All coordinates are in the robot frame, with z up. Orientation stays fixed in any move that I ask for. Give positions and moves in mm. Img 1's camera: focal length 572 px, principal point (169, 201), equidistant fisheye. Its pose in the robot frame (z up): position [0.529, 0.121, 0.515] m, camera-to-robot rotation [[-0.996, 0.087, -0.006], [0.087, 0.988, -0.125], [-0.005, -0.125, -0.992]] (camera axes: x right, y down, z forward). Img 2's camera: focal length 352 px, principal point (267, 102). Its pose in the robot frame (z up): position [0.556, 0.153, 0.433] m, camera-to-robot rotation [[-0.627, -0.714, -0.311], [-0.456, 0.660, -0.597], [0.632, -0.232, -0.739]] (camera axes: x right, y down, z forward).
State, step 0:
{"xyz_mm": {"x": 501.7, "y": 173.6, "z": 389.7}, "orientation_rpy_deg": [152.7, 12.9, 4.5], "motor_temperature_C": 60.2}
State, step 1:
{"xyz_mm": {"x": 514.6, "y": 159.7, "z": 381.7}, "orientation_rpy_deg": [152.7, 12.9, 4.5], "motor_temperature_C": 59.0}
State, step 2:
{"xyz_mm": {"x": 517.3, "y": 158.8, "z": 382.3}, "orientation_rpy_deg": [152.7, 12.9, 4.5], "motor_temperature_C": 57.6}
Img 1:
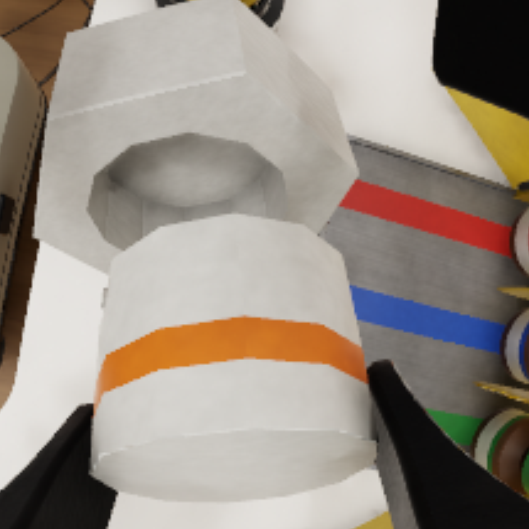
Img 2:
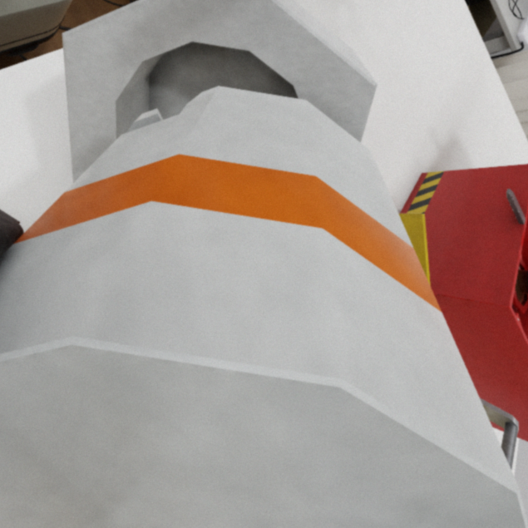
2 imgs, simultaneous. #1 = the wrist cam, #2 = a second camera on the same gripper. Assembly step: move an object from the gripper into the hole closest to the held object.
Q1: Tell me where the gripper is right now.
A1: {"x": 517.3, "y": 158.8, "z": 382.3}
